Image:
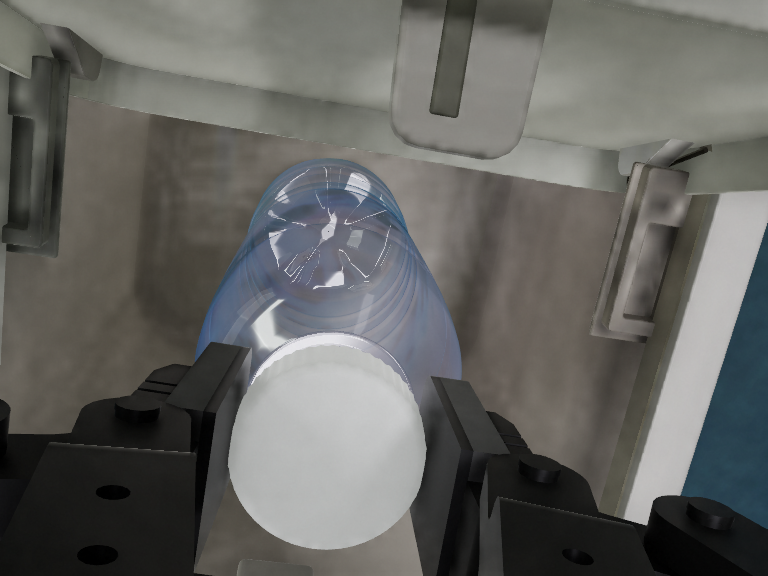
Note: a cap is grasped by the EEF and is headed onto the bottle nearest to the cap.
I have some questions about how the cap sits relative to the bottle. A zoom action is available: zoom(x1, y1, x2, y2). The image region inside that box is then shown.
zoom(180, 276, 480, 576)
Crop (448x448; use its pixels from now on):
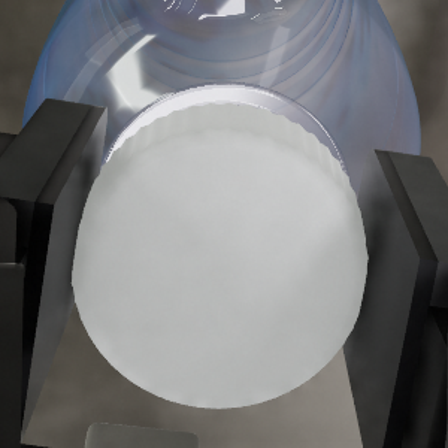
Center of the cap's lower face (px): [222, 237]
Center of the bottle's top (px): [223, 205]
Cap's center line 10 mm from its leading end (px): [220, 272]
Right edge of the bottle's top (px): [352, 202]
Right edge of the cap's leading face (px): [362, 235]
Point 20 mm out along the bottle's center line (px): [225, 290]
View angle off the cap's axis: 21 deg
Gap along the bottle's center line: 8.2 mm
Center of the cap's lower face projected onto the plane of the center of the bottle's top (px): [222, 205]
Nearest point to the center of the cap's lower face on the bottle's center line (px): [224, 237]

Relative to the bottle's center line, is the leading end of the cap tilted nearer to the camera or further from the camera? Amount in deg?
Further, 6 deg

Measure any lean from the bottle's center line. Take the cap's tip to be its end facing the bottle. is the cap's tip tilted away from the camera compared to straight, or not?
yes
